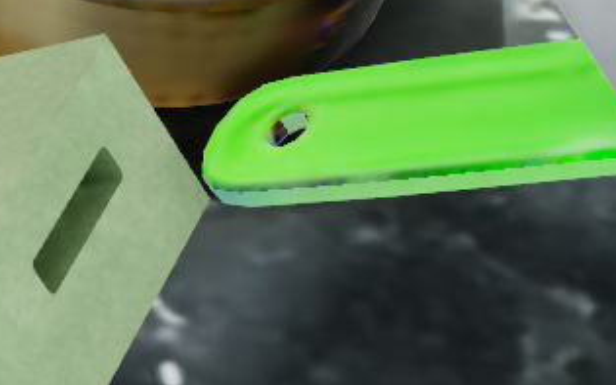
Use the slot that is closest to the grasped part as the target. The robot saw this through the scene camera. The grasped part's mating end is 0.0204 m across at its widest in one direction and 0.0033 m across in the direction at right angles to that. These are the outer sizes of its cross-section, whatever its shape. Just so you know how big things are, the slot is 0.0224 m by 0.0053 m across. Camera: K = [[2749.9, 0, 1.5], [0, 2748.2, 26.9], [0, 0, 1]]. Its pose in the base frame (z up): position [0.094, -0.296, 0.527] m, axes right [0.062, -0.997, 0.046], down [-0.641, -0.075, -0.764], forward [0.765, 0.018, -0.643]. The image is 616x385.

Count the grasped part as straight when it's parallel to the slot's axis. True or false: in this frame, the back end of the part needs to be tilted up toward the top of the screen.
True
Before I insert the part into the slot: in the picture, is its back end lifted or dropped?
Dropped
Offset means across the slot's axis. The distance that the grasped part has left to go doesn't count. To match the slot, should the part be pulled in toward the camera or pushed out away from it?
Pulled in
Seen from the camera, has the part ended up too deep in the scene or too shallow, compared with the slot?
Too deep
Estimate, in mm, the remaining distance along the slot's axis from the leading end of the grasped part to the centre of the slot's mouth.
12.6 mm
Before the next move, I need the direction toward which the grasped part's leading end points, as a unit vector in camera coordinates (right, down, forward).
[-0.78, 0.12, 0.62]
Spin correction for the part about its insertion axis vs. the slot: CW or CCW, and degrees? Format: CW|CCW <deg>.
CW 5
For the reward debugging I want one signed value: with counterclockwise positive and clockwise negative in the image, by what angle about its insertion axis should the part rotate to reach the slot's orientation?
-5°
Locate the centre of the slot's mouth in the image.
(78, 219)
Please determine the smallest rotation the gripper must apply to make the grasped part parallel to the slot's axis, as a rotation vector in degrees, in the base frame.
[-3, 2, 1]
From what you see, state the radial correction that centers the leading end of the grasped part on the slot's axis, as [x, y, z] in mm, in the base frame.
[-12.1, 6.1, 1.4]
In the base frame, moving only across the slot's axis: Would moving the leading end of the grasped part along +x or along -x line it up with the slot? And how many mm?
12.1 mm -x
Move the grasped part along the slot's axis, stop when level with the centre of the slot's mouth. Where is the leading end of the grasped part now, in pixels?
(130, 163)
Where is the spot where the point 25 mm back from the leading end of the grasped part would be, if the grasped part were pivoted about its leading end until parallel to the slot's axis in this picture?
(388, 115)
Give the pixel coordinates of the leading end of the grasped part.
(213, 148)
